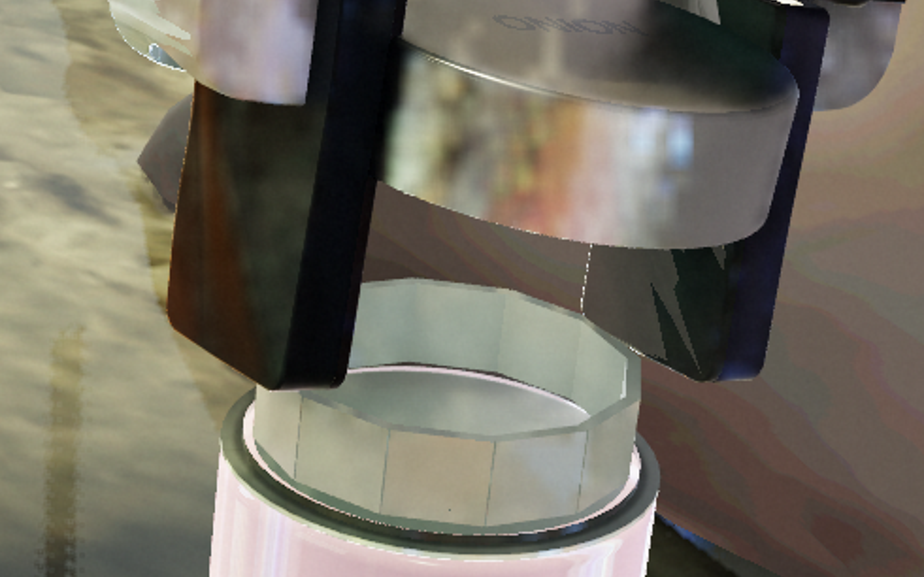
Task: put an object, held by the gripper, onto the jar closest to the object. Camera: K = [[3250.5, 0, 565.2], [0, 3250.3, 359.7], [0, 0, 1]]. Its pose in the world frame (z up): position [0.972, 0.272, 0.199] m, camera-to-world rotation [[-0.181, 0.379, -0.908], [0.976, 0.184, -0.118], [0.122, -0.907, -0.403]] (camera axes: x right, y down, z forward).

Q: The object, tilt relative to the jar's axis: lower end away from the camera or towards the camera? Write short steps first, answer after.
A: If it were straight, the object would be seen about 70° from end-on
It's seen about 73° from end-on
Its rear end leans 73 - 70 = 3° away from the camera, so its lower end points towards the camera
=> towards
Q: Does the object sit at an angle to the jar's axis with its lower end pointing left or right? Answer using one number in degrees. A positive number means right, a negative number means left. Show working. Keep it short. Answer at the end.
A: Lower end at (536, 160)
10 mm back along its center line: (560, 56)
If it were straight, that would be at (549, 56)
The difference has a component of 11.2 px right
At about 11.08 px/mm, that's 11.2 / 11.08 = 1.0 mm
Its rear end leans asin(1.0 / 10) = 6° that way, so its lower end points left
=> -6
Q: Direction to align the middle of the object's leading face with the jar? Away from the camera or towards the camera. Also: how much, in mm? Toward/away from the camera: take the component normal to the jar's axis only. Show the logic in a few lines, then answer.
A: Lower end at (536, 160), jar at (453, 355)
Gap along the axis ≈ 24.0 mm
Pushed straight on, it lands at (505, 397)
Its miss has a component of 34.9 px towards the camera
Scale that way ≈ 4.3 px/mm
Offset = 34.9 / 4.3 = 8.1 mm
=> away, 8.1 mm
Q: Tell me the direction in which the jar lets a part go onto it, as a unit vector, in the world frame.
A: [0.00, 0.00, -1.00]
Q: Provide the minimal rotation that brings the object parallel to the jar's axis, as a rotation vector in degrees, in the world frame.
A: [5, 4, 0]
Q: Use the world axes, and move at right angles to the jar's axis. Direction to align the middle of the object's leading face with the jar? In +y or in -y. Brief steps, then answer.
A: Move right ≈ -5.4 mm, along [-0.16, 0.99, 0.00]
Move away from the camera ≈ 8.1 mm, along [-0.99, -0.16, 0.00]
y: -5.4 × 0.99 + 8.1 × -0.16 = -6.6 mm
=> -y
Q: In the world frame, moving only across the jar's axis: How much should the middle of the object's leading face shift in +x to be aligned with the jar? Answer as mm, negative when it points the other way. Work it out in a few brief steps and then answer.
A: Move right ≈ -5.4 mm, along [-0.16, 0.99, 0.00]
Move away from the camera ≈ 8.1 mm, along [-0.99, -0.16, 0.00]
x: -5.4 × -0.16 + 8.1 × -0.99 = -7.2 mm
=> -7.2
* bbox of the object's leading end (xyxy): [302, 78, 765, 251]
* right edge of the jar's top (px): (645, 379)
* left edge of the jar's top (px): (260, 331)
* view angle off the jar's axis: 66 deg
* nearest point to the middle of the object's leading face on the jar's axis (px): (481, 123)
